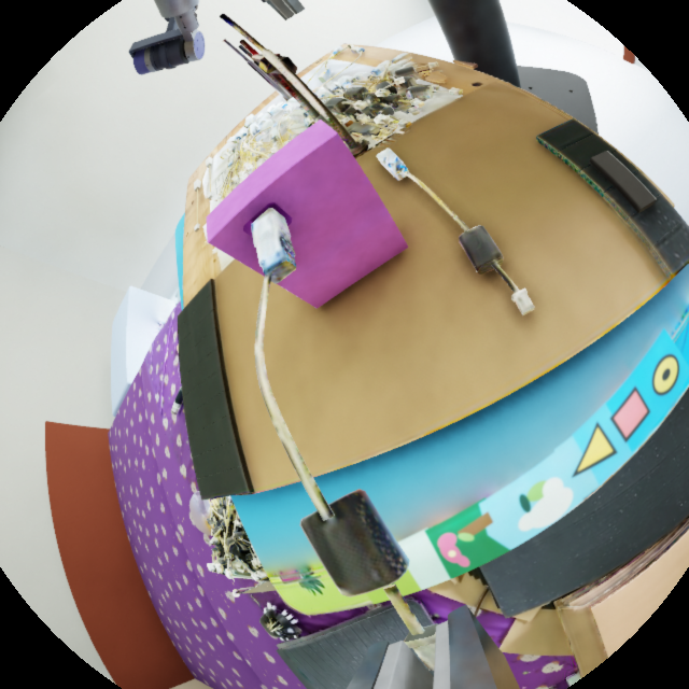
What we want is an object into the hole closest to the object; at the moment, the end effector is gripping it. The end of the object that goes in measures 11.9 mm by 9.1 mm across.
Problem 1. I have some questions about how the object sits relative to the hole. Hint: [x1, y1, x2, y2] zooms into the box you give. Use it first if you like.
[170, 110, 350, 290]
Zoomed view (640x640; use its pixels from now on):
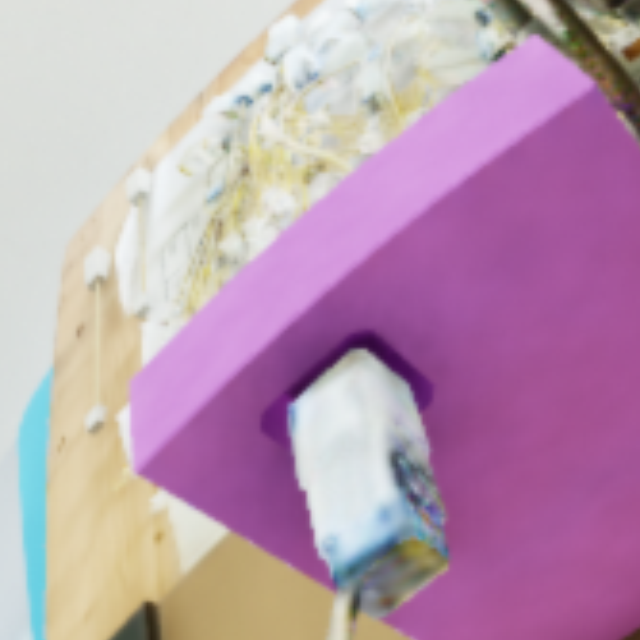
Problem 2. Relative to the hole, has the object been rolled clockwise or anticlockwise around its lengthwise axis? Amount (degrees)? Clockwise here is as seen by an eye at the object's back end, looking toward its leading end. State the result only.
anticlockwise, 1°
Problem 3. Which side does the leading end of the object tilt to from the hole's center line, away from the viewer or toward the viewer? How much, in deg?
away, 1°
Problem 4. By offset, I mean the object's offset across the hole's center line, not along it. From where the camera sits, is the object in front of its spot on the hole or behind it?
in front
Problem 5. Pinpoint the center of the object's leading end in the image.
(346, 396)
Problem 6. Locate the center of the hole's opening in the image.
(347, 407)
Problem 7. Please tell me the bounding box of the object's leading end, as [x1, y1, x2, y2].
[280, 339, 411, 449]
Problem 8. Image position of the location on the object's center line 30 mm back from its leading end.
(401, 577)
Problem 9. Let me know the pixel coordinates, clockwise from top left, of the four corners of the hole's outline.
(249, 423), (363, 322), (443, 393), (334, 483)
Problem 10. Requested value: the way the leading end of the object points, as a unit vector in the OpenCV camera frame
[-0.34, -0.82, 0.45]
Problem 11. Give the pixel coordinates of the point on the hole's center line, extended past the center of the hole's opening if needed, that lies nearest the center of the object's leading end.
(356, 435)
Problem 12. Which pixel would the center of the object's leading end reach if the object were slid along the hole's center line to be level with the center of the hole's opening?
(337, 369)
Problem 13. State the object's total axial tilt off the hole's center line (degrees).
2°
